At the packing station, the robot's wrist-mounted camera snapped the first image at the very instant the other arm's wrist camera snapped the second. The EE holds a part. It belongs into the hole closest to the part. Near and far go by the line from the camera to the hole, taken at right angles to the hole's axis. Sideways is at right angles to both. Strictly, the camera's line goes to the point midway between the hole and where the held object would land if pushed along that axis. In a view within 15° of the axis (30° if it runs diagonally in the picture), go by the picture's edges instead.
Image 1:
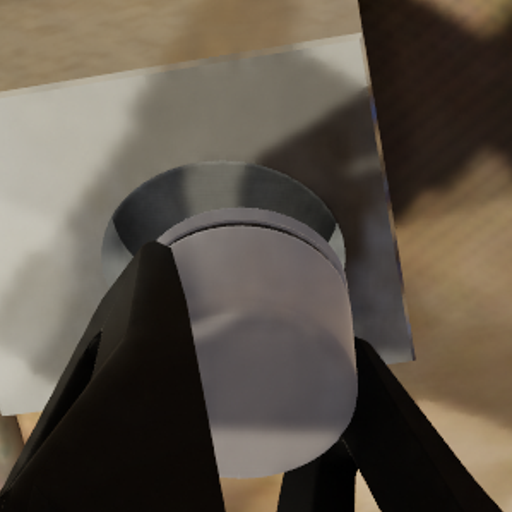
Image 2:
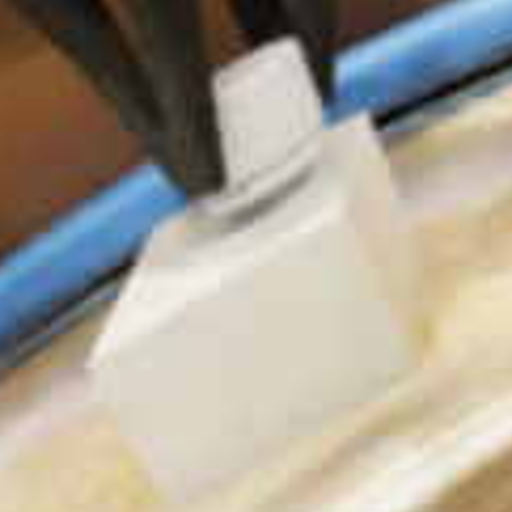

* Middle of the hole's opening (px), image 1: (223, 260)
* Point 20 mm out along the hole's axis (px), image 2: (219, 104)
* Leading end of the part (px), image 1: (241, 291)
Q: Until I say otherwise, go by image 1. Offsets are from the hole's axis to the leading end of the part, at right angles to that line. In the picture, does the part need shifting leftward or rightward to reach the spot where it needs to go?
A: It needs shifting leftward.
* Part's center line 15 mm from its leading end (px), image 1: (240, 365)
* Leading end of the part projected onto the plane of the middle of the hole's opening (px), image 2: (273, 184)
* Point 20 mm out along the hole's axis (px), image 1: (220, 359)
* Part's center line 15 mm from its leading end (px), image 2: (241, 105)
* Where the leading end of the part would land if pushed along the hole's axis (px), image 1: (241, 280)
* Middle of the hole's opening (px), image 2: (255, 197)
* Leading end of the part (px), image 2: (269, 173)
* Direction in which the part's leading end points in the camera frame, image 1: [0.02, -0.51, 0.86]
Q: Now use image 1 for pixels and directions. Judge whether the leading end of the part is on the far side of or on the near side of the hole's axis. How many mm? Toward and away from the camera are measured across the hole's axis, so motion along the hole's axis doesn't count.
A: 3.7 mm to the far side
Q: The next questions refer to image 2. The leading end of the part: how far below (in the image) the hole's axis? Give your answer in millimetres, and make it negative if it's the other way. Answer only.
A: -4.5
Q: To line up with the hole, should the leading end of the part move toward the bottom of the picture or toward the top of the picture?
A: Down
